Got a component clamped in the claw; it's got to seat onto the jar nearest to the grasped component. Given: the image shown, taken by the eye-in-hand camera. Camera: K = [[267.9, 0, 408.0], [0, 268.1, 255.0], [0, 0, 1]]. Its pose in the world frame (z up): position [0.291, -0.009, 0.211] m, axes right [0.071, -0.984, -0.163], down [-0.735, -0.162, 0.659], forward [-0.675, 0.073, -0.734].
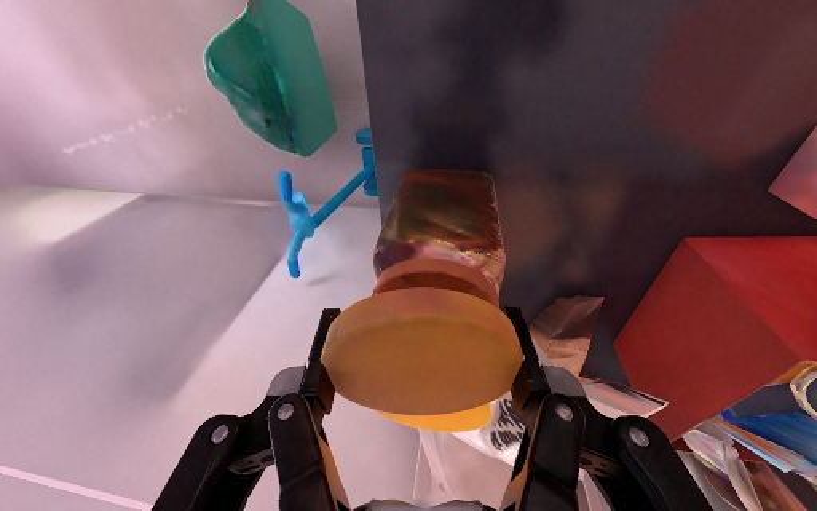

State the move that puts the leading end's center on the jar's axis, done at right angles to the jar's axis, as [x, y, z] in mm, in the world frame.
[-22.1, -4.7, 0.0]

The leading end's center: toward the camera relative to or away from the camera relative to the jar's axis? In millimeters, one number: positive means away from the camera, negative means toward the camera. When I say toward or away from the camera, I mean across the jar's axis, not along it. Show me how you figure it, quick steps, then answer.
Leading end at (420, 351), jar at (432, 316)
Gap along the axis ≈ 35.0 mm
Pushed straight on, it lands at (429, 289)
Its miss has a component of 25.5 px toward the camera
Scale that way ≈ 1.14 px/mm
Offset = 25.5 / 1.14 = 22.4 mm
Final answer: -22.4

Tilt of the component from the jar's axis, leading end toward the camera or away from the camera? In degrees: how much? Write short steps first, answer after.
Leading end at (420, 351)
10 mm back along its center line: (421, 374)
If it were straight, that would be at (417, 374)
The difference has a component of 0.4 px toward the camera
At about 1.12 px/mm, that's 0.4 / 1.12 = 0.4 mm
Its rear end leans asin(0.4 / 10) = 2° that way, so its leading end points away from the camera
Final answer: away, 2 deg

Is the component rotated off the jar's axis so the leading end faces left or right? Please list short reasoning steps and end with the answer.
Leading end at (420, 351)
10 mm back along its center line: (421, 374)
If it were straight, that would be at (417, 374)
The difference has a component of 3.8 px right
At about 2.53 px/mm, that's 3.8 / 2.53 = 1.5 mm
Its rear end leans asin(1.5 / 10) = 9° that way, so its leading end points left
Final answer: left

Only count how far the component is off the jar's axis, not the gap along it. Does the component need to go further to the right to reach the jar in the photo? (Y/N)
Y

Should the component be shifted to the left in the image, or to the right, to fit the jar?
It should be shifted to the right.

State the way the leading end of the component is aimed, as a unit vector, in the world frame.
[-0.04, 0.15, -0.99]

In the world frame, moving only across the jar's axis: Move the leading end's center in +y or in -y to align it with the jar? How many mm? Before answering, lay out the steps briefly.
Move right ≈ 3.7 mm, along [0.05, -1.00, 0.00]
Move away from the camera ≈ 22.4 mm, along [-1.00, -0.05, 0.00]
y: 3.7 × -1.0 + 22.4 × -0.05 = -4.8 mm
Final answer: -y, 4.8 mm
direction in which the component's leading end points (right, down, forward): [0.01, -0.64, 0.77]
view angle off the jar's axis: 54 deg
